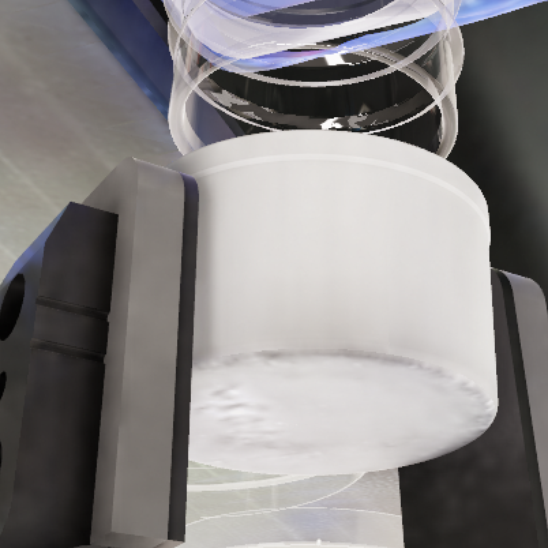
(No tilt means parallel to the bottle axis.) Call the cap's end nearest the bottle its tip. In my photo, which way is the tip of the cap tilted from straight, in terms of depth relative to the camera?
Toward the camera
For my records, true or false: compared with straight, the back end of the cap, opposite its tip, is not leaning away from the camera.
False
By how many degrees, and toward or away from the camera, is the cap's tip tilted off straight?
2 degrees, toward the camera.
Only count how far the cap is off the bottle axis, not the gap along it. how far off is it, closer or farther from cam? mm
farther, 5.9 mm
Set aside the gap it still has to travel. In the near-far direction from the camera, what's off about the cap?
It's too far from the camera.
